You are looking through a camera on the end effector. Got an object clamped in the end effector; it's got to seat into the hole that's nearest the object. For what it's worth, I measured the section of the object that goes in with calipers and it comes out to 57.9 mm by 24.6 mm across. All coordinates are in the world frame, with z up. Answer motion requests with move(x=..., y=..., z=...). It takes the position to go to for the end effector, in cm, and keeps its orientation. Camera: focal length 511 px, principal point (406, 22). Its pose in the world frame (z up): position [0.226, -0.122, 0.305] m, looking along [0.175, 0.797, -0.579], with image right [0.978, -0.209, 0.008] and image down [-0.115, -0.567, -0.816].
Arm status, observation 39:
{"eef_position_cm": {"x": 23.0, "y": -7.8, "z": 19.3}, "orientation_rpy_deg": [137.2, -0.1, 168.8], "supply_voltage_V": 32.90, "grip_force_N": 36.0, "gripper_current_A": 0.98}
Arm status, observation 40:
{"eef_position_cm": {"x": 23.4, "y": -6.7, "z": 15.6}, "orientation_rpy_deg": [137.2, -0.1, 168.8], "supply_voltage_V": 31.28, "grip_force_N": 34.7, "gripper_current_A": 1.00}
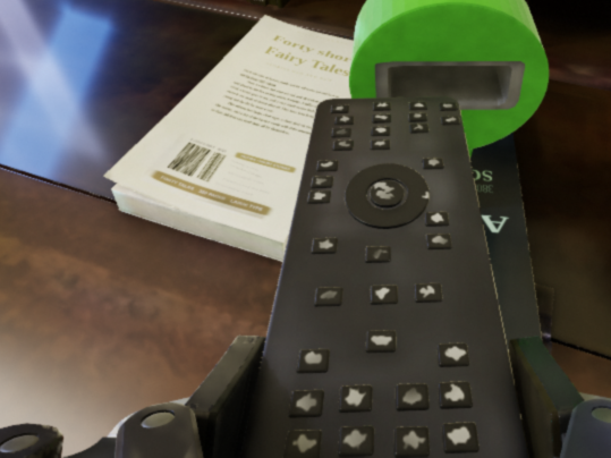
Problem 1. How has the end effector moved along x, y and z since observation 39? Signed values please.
{"x": 0.4, "y": 1.1, "z": -3.7}
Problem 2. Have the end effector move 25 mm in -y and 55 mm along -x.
move(x=17.9, y=-9.2, z=15.6)
